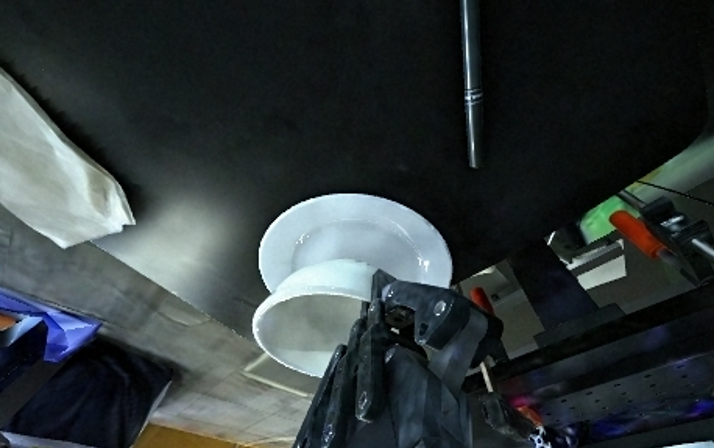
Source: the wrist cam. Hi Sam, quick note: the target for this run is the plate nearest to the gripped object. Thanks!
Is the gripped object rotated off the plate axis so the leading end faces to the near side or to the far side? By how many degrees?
Near side, 1°
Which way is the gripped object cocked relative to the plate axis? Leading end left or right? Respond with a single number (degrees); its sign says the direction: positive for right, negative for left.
2
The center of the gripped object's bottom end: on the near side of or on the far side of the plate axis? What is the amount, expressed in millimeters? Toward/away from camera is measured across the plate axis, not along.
Hard to tell from this view: probably between 1.0 mm to the near side and 9.0 mm to the far side. A closer look or another angle would help.
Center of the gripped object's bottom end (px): [350, 285]
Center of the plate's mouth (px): [358, 280]
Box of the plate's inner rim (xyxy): [265, 202, 446, 330]
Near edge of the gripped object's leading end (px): [353, 258]
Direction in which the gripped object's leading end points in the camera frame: [0.02, -0.62, 0.79]
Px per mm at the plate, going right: 1.0
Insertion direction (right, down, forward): [-0.02, -0.61, 0.79]
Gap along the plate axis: 5.9 mm
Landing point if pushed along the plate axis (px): [351, 280]
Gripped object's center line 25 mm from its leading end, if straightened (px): [346, 305]
